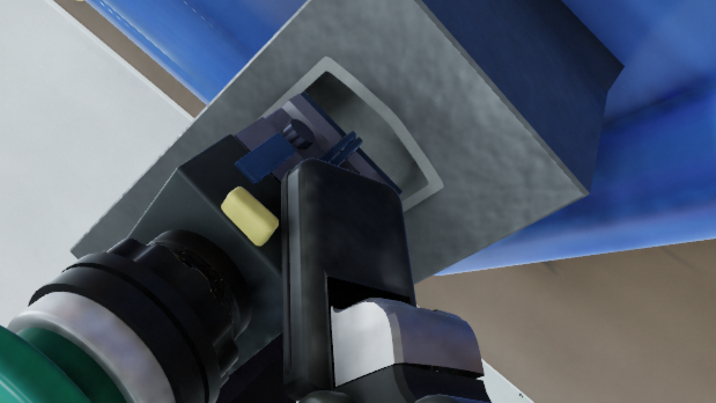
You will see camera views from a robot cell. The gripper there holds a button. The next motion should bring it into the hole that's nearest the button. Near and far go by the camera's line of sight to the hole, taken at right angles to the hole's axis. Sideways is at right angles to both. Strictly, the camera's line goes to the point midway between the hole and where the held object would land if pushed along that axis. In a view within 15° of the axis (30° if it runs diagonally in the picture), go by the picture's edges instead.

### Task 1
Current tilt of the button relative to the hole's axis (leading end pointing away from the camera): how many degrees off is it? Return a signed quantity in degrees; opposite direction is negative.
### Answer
1
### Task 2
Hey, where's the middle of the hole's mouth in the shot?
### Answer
(328, 166)
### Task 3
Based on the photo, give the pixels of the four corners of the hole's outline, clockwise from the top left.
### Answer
(233, 155), (333, 63), (437, 178), (323, 251)
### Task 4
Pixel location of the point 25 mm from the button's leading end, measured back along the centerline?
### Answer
(246, 242)
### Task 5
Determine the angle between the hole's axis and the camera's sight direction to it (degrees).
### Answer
40
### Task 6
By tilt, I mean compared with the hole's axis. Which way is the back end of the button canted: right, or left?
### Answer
It's canted left.
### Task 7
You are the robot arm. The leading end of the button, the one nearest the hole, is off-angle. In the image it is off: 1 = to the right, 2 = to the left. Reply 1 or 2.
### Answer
1
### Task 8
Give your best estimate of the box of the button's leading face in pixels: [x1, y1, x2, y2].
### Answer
[238, 95, 400, 259]
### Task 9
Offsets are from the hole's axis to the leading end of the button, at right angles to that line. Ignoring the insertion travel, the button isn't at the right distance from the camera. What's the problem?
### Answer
It's too close to the camera.
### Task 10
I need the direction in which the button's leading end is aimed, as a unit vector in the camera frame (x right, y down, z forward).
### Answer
[0.46, -0.40, 0.79]
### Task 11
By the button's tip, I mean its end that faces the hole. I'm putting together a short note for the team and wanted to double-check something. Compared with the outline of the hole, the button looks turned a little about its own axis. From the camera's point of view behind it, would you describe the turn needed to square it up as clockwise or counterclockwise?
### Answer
Clockwise
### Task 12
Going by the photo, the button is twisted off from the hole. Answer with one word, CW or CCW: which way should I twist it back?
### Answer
CW
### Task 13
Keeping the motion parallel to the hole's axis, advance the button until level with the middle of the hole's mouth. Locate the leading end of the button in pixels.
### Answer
(338, 152)
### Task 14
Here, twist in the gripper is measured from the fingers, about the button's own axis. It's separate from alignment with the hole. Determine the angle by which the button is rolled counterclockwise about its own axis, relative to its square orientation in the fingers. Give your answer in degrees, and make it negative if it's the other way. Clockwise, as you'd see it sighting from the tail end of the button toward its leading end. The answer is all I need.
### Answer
5
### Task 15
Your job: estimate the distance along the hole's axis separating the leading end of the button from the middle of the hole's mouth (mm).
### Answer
13.1
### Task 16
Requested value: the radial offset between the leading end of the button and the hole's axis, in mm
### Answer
5.0
